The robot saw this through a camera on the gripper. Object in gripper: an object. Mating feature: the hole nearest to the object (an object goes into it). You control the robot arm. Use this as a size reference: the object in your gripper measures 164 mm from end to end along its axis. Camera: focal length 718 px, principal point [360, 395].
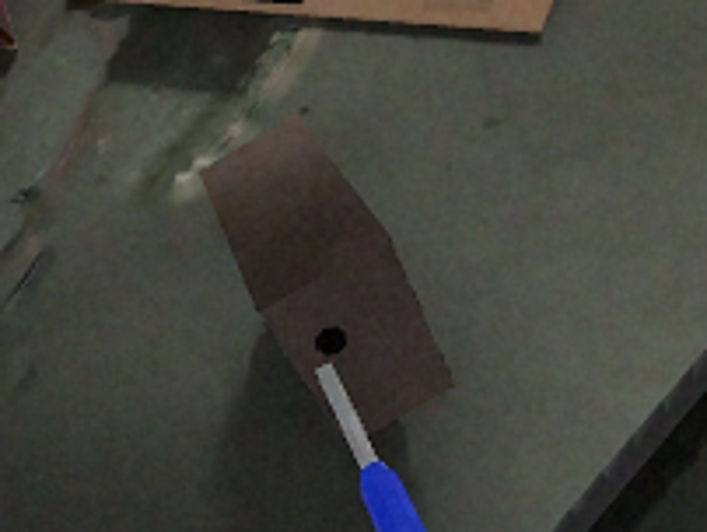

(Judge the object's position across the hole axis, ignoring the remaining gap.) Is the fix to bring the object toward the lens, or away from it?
Away from the lens, 1 mm.

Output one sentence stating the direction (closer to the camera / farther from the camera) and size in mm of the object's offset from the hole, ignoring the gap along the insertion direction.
The object is 1 mm closer to the camera.

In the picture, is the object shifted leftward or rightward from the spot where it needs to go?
It's shifted leftward.

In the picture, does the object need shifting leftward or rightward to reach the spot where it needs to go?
It needs shifting rightward.

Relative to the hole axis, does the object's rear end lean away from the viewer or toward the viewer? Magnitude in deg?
0°

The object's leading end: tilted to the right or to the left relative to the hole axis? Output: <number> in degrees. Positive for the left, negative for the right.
0
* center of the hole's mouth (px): [331, 341]
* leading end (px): [322, 366]
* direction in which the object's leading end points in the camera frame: [-0.32, -0.62, 0.72]
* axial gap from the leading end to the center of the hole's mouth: 7 mm
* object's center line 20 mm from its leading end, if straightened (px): [359, 440]
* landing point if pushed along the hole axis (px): [312, 344]
